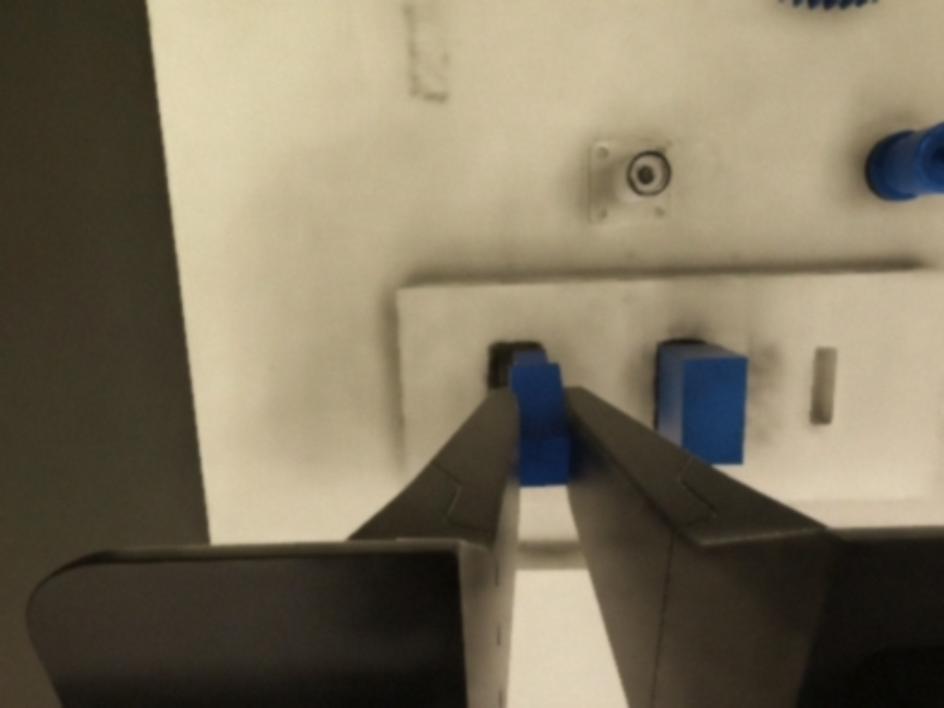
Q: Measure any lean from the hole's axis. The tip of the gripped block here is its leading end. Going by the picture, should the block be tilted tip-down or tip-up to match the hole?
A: tip-down
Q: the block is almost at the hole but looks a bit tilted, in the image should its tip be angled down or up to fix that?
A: its tip should be angled down.
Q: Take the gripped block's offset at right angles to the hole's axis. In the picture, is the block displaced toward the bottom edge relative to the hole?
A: No
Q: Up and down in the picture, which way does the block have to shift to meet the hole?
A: Down
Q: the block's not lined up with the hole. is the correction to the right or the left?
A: to the left
